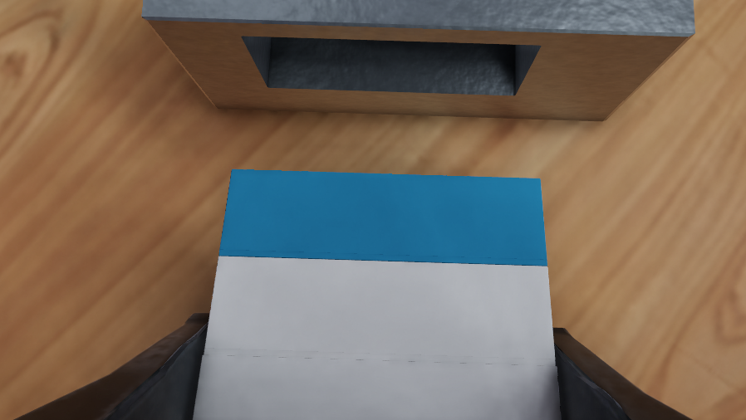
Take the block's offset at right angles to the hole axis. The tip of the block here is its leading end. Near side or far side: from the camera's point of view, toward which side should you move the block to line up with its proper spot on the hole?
Far side

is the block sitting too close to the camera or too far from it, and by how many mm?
too close to the camera, 4 mm

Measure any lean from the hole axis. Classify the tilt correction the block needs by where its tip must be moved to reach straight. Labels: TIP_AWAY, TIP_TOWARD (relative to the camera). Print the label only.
TIP_TOWARD

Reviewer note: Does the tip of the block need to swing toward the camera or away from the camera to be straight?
The tip needs to swing 16° toward the camera.
